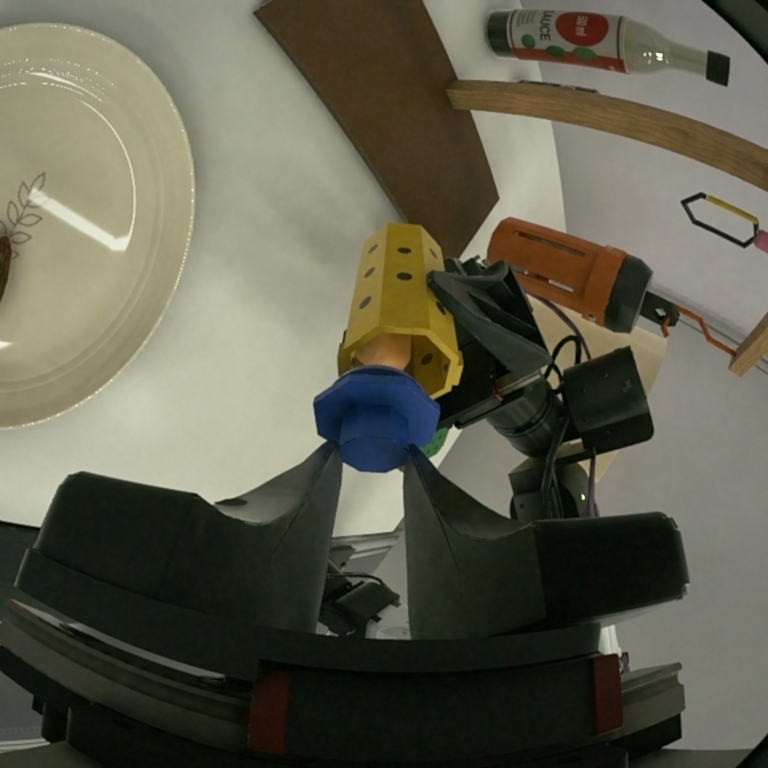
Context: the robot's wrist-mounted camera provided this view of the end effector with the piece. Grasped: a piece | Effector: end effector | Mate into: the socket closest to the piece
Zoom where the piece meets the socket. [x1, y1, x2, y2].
[250, 260, 510, 520]
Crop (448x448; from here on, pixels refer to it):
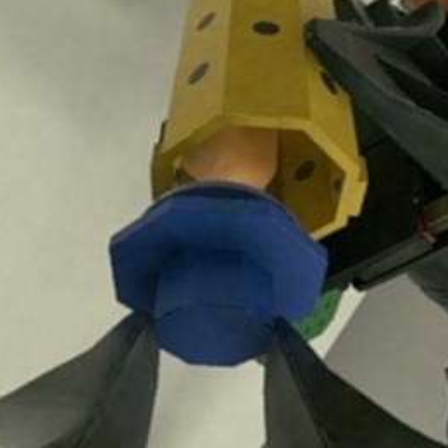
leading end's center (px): x=219, y=232
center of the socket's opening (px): x=257, y=191
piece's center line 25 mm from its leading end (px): x=213, y=322
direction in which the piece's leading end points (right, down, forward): [0.04, -0.73, 0.68]
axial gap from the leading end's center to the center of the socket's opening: 9.1 mm
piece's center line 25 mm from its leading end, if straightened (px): x=213, y=322
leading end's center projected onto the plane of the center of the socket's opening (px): x=221, y=204

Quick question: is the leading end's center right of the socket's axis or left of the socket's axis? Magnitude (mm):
left, 8.4 mm

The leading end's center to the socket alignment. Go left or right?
right

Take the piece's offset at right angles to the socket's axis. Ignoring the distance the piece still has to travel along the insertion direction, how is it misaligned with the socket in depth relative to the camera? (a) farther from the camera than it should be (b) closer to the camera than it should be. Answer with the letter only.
a

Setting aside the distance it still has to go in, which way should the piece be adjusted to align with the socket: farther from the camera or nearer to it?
Nearer

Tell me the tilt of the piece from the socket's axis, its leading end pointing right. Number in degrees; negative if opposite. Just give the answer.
0
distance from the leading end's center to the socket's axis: 9.8 mm
